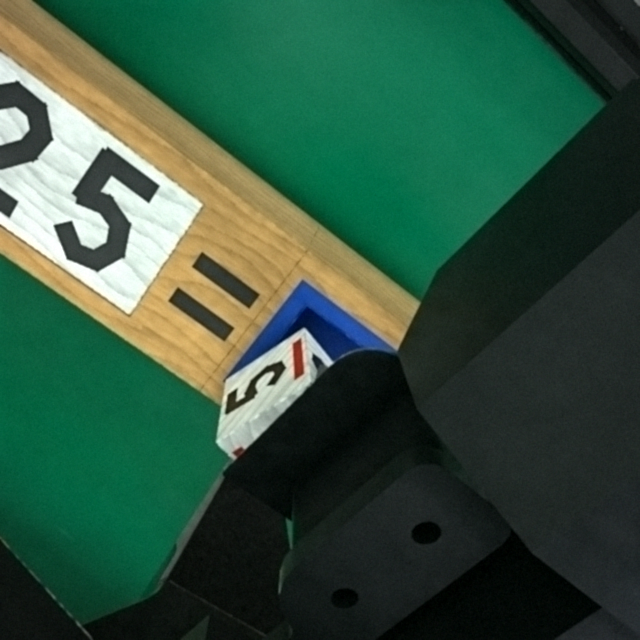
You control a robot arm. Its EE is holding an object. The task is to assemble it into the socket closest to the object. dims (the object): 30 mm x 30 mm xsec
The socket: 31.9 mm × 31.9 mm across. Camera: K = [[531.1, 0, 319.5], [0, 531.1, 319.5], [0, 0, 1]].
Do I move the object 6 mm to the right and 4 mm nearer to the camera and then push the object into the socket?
No. Swing the object's rear end 10 degrees to the left and 4 degrees nearer to the camera, pivoting on its leading end. Twist it 18 degrees anticlockwise, as seen from its rear end. Then make that move, and push it straight in.

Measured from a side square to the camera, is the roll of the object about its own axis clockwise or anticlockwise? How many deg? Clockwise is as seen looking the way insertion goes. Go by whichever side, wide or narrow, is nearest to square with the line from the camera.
34 degrees anticlockwise

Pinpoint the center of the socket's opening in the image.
(316, 372)

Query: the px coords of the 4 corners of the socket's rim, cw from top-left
(306, 305), (388, 366), (326, 434), (247, 379)

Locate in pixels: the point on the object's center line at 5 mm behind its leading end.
(294, 396)

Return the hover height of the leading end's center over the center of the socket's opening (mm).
6

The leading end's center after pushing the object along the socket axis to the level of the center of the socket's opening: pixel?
(295, 379)
